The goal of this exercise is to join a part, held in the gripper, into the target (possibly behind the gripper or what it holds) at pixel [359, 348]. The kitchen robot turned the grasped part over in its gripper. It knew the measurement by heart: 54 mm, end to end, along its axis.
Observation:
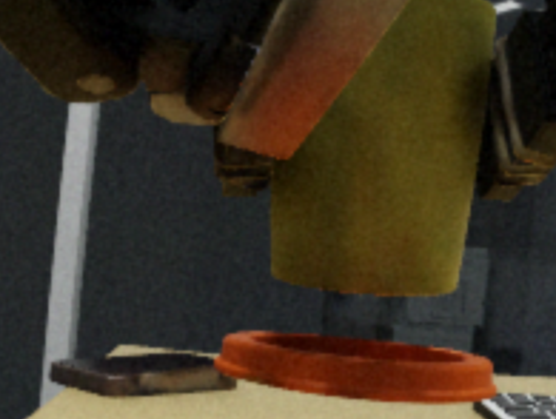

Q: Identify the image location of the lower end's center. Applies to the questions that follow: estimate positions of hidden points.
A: (363, 282)
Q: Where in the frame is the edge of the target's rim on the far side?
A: (360, 340)
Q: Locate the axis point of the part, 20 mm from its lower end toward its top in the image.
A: (371, 179)
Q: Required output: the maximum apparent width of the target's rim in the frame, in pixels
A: 213
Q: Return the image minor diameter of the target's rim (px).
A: 18
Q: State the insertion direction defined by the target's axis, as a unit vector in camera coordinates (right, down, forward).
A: [-0.10, 0.99, -0.09]
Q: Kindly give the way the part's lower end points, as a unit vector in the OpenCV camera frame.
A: [-0.07, 1.00, 0.02]
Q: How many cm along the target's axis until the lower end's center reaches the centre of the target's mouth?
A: 1.19 cm
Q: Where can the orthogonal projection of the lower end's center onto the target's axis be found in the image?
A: (365, 283)
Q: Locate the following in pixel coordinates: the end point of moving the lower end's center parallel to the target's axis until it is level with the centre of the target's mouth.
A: (357, 344)
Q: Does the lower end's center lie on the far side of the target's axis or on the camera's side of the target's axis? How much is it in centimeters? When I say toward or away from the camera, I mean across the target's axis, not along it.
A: Hard to tell from this view: somewhere between 0.30 cm to the camera's side and 2.30 cm to the far side. I'd look again from closer, or from another side.
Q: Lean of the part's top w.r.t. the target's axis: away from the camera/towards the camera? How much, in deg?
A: 6° towards
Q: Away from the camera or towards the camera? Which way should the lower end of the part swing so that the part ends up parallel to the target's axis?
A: towards
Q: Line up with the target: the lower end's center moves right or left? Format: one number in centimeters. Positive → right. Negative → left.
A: +0.04
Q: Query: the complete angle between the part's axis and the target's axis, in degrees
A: 6
